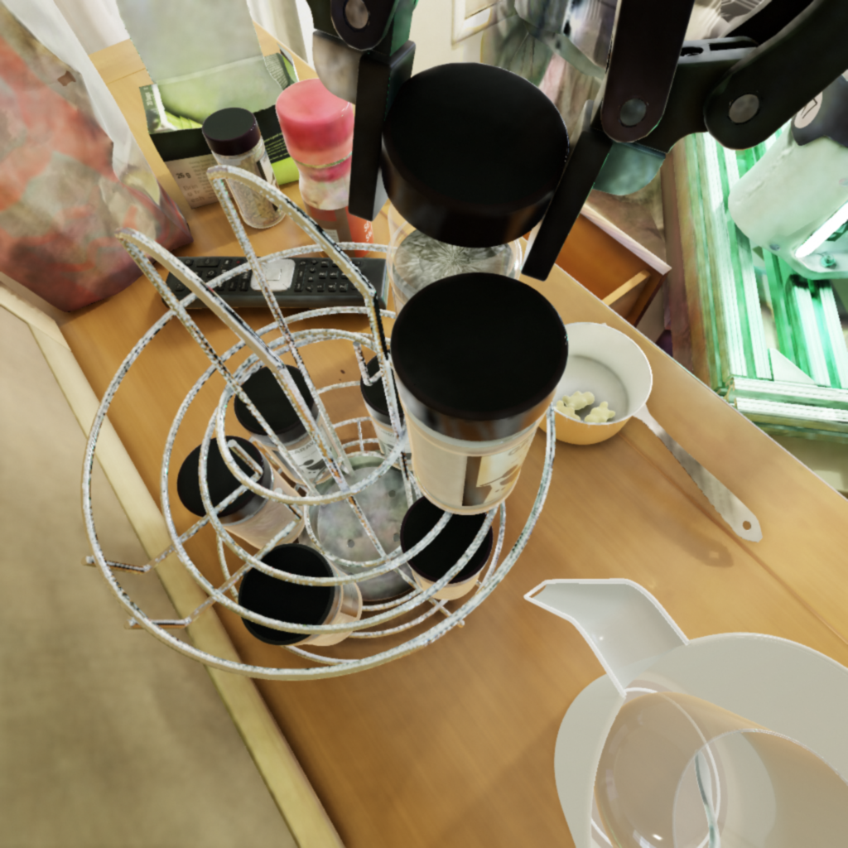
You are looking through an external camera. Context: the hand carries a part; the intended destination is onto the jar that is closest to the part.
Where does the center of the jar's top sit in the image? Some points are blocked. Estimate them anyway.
(454, 251)
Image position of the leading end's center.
(468, 174)
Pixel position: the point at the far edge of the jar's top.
(456, 202)
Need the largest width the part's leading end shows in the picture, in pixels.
173 px
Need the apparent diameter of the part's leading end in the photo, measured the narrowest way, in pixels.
138 px
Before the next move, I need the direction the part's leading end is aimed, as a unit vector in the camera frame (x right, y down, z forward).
[-0.09, 0.28, 0.96]
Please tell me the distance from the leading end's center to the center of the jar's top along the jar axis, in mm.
31 mm
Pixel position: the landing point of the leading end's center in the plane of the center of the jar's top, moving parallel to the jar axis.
(463, 261)
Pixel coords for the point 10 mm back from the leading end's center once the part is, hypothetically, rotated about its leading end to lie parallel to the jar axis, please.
(470, 137)
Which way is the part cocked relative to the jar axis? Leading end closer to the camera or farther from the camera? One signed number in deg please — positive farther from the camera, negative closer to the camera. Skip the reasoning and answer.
+8.4
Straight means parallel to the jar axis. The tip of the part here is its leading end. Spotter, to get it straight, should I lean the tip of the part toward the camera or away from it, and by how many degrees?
Toward the camera, 8.4°
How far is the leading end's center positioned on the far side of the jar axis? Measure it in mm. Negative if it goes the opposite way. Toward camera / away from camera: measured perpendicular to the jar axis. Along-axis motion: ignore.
-4
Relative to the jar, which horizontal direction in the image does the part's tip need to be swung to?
Right
